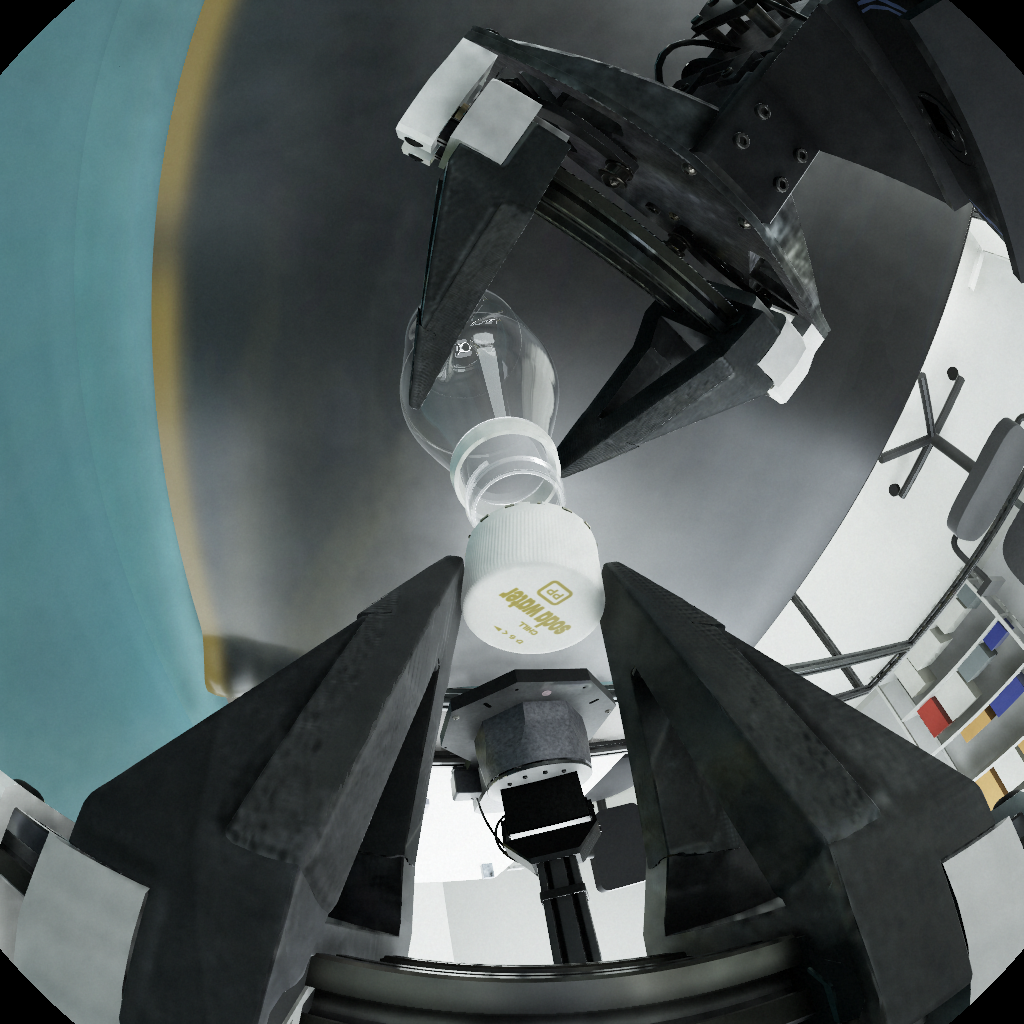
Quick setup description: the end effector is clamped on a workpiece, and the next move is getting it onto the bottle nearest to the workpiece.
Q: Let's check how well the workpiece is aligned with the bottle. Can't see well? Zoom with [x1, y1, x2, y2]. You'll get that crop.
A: [420, 410, 630, 620]
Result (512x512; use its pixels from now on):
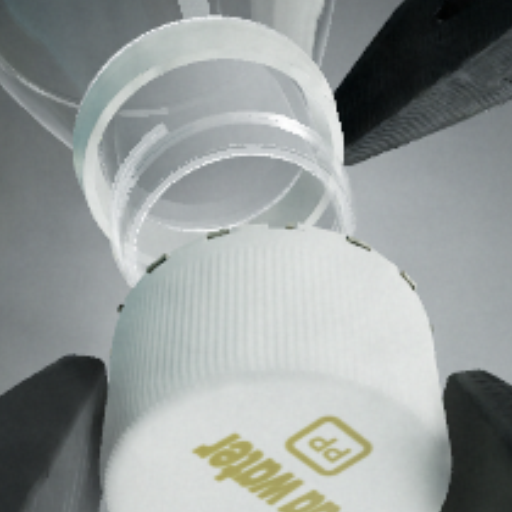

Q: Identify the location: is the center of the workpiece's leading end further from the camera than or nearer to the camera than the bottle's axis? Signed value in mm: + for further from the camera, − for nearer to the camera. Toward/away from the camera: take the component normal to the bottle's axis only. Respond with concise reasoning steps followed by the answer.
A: Leading end at (272, 351), bottle at (241, 247)
Gap along the axis ≈ 14.1 mm
Pushed straight on, it lands at (244, 265)
Its miss has a component of 18.3 px further from the camera
Scale that way ≈ 7.65 px/mm
Offset = 18.3 / 7.65 = 2.4 mm
Final answer: +2.4

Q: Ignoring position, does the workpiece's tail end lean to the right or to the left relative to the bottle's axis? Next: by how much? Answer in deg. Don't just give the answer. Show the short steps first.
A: Leading end at (272, 351)
10 mm back along its center line: (274, 427)
If it were straight, that would be at (295, 424)
The difference has a component of 21.0 px to the left
At about 11.33 px/mm, that's 21.0 / 11.33 = 1.9 mm
Its tail end leans asin(1.9 / 10) = 11° that way, so its leading end points to the right
Final answer: Left, 11 deg

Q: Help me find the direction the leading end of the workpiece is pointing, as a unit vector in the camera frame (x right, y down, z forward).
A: [0.01, -0.60, 0.80]
